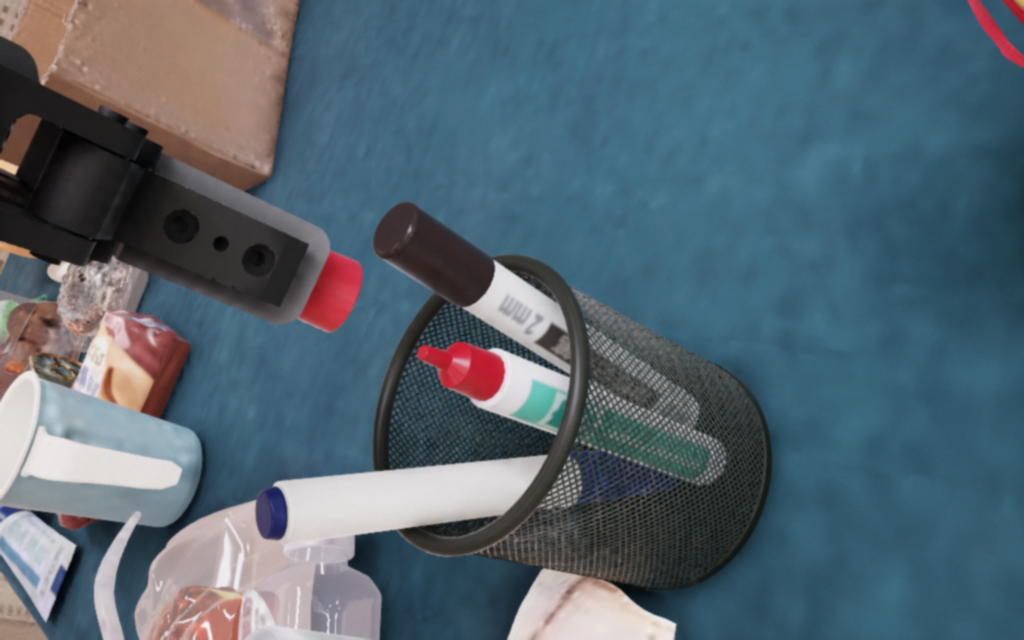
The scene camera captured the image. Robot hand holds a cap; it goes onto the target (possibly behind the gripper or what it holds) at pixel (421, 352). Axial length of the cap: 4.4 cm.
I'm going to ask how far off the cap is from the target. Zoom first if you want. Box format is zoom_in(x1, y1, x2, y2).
zoom_in(260, 230, 490, 460)
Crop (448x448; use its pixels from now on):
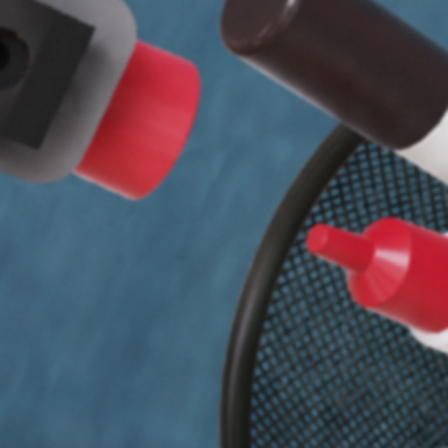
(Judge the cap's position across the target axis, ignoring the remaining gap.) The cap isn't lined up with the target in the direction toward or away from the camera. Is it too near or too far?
Too near
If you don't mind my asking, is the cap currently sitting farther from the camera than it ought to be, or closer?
closer
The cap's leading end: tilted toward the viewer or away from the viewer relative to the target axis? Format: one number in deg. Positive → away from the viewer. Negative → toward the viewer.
-8
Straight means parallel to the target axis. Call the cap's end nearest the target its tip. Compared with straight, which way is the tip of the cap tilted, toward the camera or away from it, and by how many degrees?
Toward the camera, 8°
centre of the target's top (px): [315, 237]
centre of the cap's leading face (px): [161, 130]
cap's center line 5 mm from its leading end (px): [123, 114]
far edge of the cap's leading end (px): [136, 121]
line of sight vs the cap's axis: 69°
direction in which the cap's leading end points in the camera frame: [0.78, 0.37, 0.51]
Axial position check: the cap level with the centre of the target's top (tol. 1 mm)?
no
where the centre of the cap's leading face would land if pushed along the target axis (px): [340, 203]
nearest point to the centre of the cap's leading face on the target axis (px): [134, 167]
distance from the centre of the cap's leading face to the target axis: 6 mm
